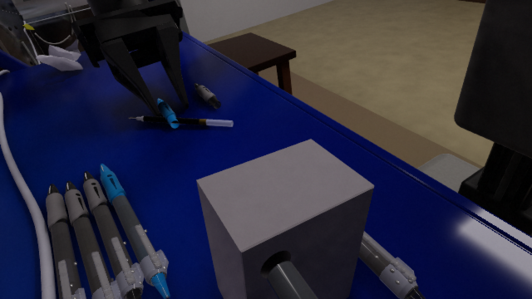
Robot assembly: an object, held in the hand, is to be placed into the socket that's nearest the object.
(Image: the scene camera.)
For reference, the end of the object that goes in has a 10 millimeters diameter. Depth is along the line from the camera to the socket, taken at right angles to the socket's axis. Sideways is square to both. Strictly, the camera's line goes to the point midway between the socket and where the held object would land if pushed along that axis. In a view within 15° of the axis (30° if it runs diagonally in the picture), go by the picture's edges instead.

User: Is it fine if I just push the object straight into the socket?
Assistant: No. Shift the object 0.25 cm nearer to the camera. Then push it straight in.
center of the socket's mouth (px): (276, 264)
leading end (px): (279, 272)
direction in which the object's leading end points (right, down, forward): [-0.50, -0.49, 0.71]
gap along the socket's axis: 0.16 cm
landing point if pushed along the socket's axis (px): (277, 268)
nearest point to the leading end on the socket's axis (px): (278, 268)
